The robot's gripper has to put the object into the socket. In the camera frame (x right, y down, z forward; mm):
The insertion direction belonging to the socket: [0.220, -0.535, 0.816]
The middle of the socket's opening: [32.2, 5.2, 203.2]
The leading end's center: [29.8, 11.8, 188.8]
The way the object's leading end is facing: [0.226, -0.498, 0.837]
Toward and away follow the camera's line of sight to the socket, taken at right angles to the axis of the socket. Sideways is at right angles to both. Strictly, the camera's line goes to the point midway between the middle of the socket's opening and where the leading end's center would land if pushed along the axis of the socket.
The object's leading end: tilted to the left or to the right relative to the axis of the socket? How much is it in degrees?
0°
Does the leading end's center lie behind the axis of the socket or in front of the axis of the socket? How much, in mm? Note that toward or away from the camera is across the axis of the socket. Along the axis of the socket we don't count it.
2.4 mm in front
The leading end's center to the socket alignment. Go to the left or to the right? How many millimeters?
1.0 mm left
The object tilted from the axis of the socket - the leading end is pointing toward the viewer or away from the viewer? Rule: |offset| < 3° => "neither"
neither
